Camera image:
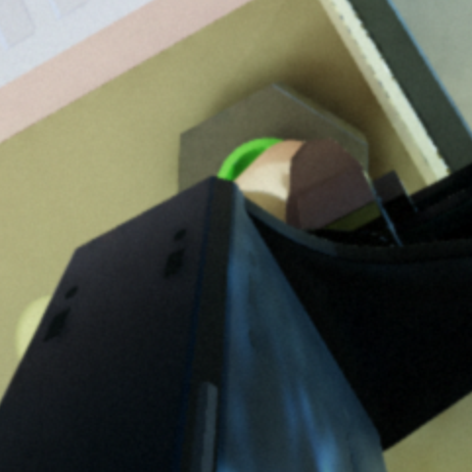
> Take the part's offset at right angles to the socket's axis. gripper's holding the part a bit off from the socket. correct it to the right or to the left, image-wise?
to the left
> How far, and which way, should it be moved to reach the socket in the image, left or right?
8 mm left
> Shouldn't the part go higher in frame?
No
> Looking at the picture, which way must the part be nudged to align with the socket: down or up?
Down
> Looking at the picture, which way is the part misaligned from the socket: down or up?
Up
